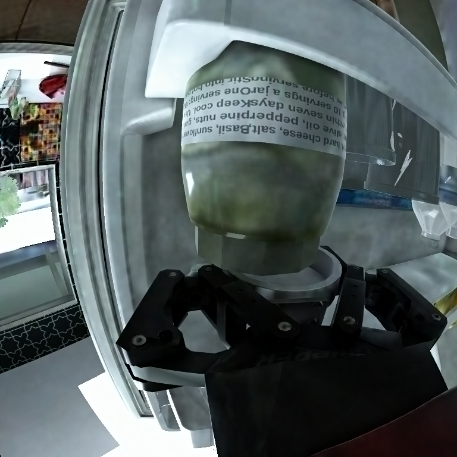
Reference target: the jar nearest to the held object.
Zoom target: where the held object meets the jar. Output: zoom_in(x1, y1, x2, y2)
zoom_in(100, 120, 350, 370)
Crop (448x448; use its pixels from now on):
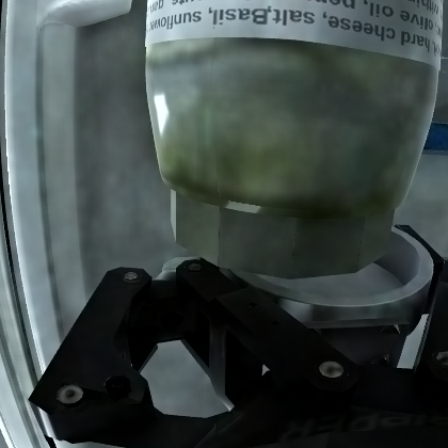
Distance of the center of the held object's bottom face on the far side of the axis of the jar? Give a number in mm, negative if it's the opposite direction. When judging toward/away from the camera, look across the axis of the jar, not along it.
9.3
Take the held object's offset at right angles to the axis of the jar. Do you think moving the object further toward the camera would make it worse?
No
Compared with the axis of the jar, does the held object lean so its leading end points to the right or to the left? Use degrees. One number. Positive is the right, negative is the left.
-1
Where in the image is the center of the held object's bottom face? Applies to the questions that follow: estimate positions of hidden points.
(326, 245)
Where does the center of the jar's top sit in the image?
(279, 228)
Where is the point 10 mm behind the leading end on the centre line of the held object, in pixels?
(323, 271)
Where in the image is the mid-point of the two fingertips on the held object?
(306, 237)
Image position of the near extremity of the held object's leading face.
(326, 304)
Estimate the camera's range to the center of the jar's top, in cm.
12.6 cm
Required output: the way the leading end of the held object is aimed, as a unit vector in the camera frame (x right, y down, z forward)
[0.03, -0.95, -0.30]
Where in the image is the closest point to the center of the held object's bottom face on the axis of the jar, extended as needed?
(277, 250)
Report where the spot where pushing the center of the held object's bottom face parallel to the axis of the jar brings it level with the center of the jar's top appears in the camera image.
(329, 223)
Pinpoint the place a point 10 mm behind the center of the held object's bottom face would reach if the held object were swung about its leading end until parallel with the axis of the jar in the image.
(322, 271)
